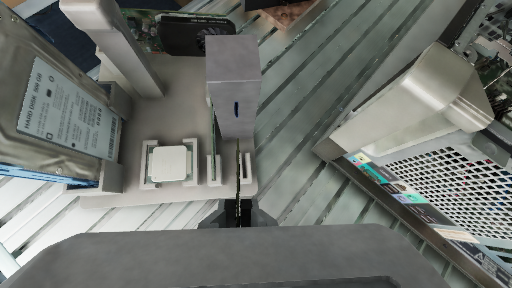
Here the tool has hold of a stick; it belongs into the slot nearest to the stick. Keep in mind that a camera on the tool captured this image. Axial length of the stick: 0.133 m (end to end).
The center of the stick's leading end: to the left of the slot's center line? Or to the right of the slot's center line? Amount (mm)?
Left, 1 mm

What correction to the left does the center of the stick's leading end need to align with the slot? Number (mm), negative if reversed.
-1

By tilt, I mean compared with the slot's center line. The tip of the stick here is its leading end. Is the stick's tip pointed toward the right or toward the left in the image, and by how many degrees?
Toward the right, 4°

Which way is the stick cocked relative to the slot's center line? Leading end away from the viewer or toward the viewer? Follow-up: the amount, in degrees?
0°
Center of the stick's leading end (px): [238, 143]
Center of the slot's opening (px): [236, 110]
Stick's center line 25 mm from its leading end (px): [238, 171]
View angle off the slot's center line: 64°
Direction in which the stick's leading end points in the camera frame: [-0.02, -0.96, 0.28]
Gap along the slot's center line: 33 mm
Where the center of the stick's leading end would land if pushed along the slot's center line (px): [235, 109]
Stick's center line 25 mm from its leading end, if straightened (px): [240, 171]
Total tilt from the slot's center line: 4°
